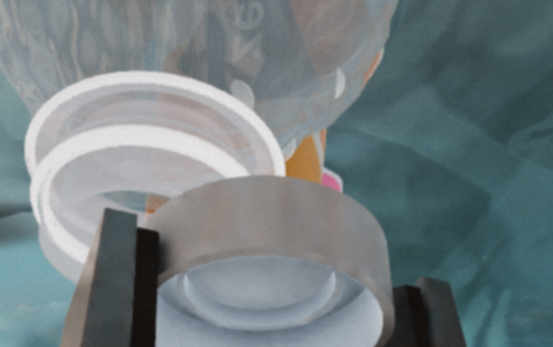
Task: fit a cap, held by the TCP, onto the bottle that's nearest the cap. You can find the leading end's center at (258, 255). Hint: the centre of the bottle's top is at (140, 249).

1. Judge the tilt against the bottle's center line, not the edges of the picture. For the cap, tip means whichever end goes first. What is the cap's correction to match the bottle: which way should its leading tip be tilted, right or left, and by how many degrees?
Right, 4 degrees
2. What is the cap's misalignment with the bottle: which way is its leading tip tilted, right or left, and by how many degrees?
Left, 4 degrees
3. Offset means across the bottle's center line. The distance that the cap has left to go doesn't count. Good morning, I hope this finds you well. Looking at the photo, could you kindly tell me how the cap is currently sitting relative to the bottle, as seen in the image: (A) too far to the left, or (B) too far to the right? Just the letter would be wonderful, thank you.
B
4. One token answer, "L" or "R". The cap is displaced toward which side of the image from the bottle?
R
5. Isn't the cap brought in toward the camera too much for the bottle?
Yes
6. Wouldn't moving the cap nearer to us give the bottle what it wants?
No
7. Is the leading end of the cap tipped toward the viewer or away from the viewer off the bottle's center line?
away
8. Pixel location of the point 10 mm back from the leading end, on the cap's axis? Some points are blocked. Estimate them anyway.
(259, 315)
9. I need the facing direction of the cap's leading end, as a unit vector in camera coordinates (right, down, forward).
[0.05, -0.82, 0.57]
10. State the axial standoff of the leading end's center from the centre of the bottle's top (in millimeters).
3.5
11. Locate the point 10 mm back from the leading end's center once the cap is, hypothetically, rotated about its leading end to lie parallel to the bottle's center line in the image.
(253, 316)
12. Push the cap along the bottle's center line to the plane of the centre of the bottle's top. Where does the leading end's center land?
(260, 234)
